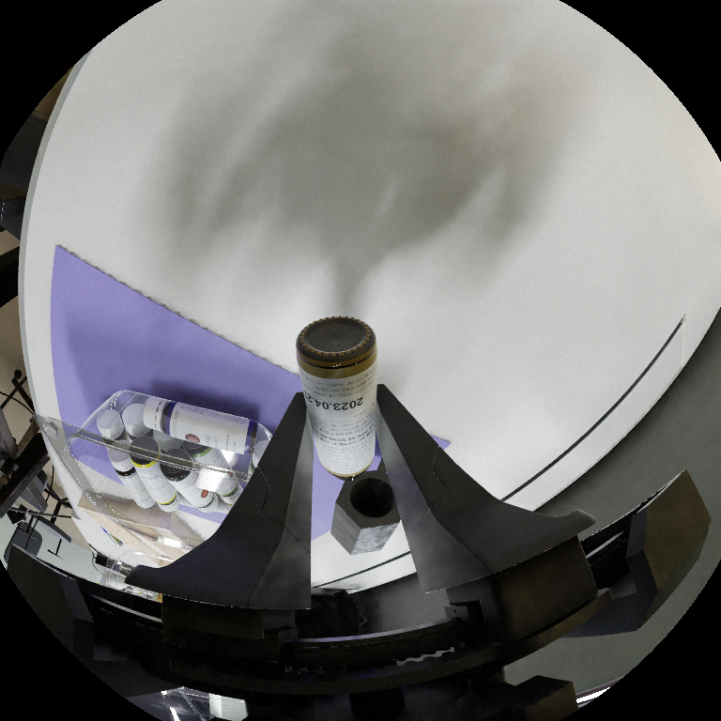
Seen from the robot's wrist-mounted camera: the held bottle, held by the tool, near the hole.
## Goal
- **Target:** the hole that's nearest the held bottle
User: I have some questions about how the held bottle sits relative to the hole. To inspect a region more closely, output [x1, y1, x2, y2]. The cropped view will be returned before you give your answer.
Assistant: [220, 240, 530, 550]
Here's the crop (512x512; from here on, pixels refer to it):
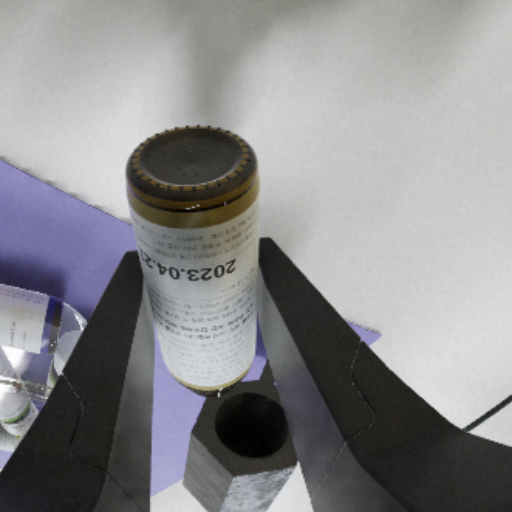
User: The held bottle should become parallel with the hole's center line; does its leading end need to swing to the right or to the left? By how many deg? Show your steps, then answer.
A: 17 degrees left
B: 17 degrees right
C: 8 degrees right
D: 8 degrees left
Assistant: Leading end at [211, 371]
50 mm back along its center line: [197, 240]
If it were straight, that would be at [238, 229]
The difference has a component of 34.2 px to the left
At about 5.0 px/mm, that's 34.2 / 5.0 = 6.8 mm
Its tail end leans asin(6.8 / 50) = 8° that way, so its leading end points to the right
Answer: D
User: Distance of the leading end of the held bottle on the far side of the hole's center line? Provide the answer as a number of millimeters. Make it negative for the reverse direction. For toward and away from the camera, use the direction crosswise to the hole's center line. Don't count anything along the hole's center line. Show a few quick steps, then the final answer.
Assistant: Leading end at [211, 371], hole at [252, 424]
Gap along the axis ≈ 32.5 mm
Pushed straight in, it lands at [200, 426]
Its miss has a component of 15.6 px nearer to the camera
Scale that way ≈ 2.57 px/mm
Offset = 15.6 / 2.57 = 6.1 mm
Answer: -6.1
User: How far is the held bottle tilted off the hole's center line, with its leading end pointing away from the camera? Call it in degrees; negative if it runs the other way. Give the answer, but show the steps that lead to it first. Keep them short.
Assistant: Leading end at [211, 371]
50 mm back along its center line: [197, 240]
If it were straight, that would be at [238, 229]
The difference has a component of 18.0 px nearer to the camera
At about 3.18 px/mm, that's 18.0 / 3.18 = 5.7 mm
Its tail end leans asin(5.7 / 50) = 7° that way, so its leading end points further from the camera
Answer: +7
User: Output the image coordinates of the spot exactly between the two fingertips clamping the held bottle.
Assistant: [190, 260]
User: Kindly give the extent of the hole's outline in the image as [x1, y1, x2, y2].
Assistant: [214, 392, 289, 457]
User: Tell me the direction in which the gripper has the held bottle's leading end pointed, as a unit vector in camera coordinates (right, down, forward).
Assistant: [0.02, 0.78, 0.62]
